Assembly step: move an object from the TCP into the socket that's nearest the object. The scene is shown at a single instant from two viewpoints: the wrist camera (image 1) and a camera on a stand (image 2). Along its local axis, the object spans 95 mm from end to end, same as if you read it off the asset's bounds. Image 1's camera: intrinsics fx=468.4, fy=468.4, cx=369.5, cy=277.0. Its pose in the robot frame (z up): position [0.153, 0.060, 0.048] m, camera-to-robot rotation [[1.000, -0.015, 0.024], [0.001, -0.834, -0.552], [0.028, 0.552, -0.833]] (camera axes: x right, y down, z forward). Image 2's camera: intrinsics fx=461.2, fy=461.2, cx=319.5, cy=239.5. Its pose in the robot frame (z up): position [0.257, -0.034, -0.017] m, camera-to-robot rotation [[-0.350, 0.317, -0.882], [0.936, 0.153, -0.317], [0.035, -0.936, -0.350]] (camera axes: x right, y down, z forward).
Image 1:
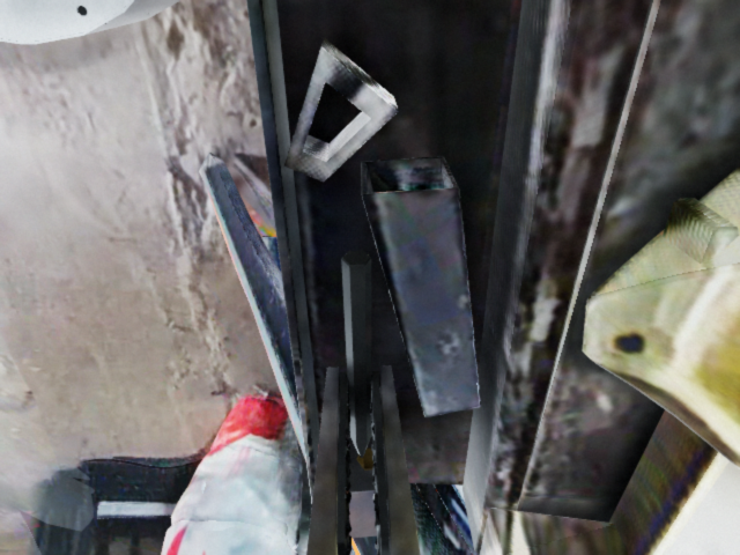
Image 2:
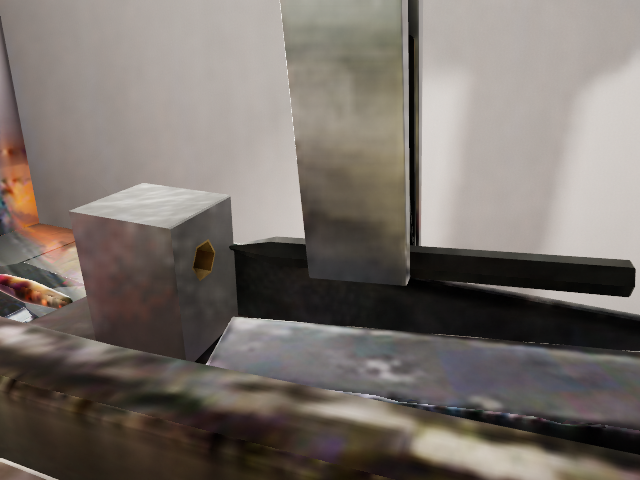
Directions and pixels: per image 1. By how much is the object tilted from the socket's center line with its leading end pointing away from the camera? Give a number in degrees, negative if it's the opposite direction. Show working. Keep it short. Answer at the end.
If it were straight, the object would be seen about 36° from end-on
It's seen about 30° from end-on
Its rear end leans 36 - 30 = 6° closer to the camera, so its leading end points farther from the camera
=> 6
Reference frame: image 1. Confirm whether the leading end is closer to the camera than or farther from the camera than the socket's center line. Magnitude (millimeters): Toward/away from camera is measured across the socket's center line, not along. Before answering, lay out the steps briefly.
Image 1: leading end at (361, 456), socket at (370, 458)
Image 2: leading end at (229, 247), socket at (204, 260)
Let g be the gap along the axis, d the offset away from image 1's camera, and s the offset to the right in image 1
s ≈ -3.6 mm
In image 1 it looks 0.5 mm out along the axis: 0.58 g + 0.82 d + 0.01 s = 0.5
In image 2 it looks 6.0 mm out along the axis: 0.85 g + 0.23 d - 0.47 s = 6.0
Solving: g = 6.0 mm, d = -3.6 mm
=> Closer, 3.6 mm
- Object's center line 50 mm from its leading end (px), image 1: (359, 372)
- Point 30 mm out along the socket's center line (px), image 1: (370, 407)
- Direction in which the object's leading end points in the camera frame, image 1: [0.00, 0.78, 0.63]
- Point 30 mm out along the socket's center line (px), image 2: (303, 279)
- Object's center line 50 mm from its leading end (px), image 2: (410, 261)
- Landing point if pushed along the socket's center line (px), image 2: (210, 243)
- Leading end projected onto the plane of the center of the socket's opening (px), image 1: (361, 466)
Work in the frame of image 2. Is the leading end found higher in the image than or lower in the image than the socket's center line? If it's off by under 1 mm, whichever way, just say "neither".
Higher
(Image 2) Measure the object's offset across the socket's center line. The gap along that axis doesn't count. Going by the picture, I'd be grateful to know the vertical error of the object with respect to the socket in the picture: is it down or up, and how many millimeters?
Up, 4.8 mm
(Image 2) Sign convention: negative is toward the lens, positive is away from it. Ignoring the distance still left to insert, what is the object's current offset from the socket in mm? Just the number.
1.7
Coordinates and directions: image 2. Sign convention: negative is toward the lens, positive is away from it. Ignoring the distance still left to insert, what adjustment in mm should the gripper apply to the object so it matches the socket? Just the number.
-1.7
